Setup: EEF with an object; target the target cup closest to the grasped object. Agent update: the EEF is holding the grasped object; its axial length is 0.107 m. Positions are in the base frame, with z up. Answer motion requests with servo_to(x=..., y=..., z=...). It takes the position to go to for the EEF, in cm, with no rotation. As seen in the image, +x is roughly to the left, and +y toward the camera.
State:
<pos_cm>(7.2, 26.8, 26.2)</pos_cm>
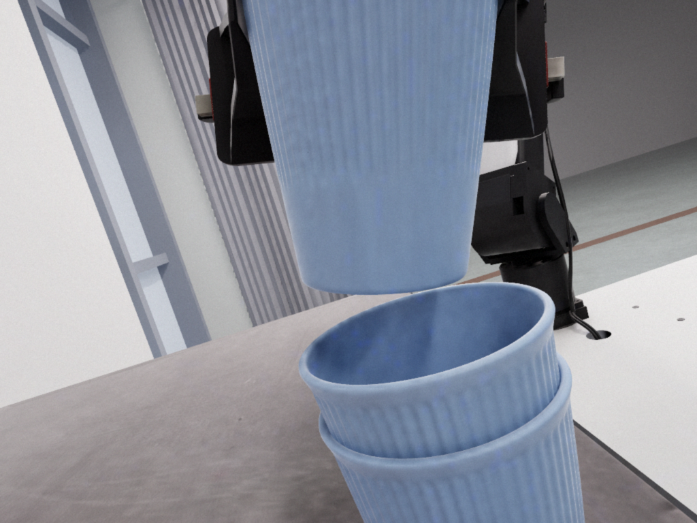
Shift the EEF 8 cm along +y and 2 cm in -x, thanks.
servo_to(x=5.2, y=34.8, z=26.2)
